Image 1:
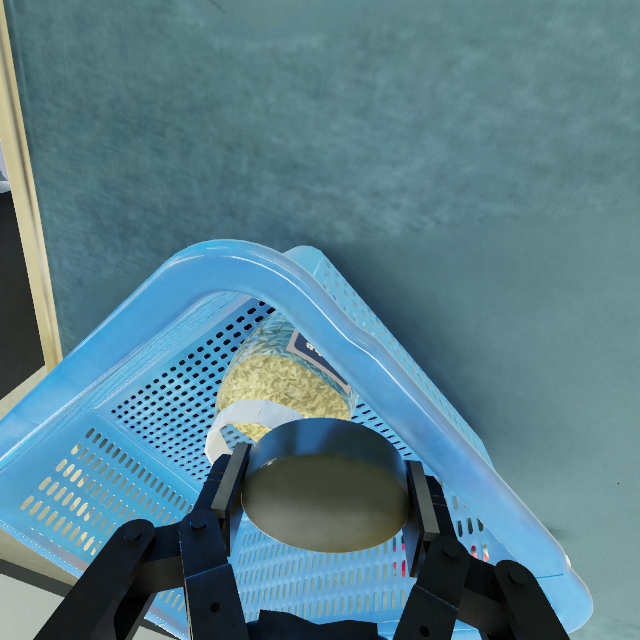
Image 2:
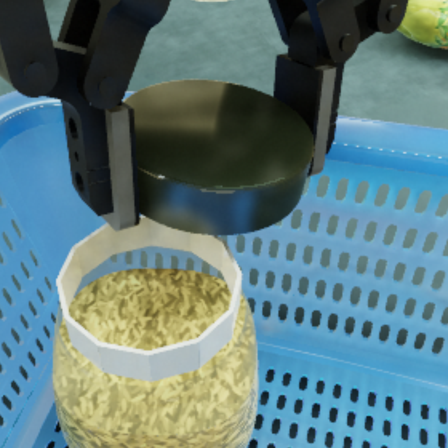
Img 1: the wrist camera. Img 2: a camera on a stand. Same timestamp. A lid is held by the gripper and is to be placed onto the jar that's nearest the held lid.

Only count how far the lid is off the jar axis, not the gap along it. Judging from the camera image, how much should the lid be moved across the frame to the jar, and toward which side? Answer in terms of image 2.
19.8 mm toward the left
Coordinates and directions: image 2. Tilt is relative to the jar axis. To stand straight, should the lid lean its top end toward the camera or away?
toward
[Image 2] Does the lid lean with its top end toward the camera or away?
away
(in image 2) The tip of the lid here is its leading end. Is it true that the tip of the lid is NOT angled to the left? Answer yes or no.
no
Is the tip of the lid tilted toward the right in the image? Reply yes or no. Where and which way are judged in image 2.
no
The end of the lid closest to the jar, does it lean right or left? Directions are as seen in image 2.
It leans left.
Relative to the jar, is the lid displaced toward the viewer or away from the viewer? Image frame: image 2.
Away from the viewer
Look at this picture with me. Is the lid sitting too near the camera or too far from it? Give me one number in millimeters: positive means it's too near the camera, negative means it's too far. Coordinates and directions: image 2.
-34.9 mm
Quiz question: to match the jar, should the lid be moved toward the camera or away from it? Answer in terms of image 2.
Toward it
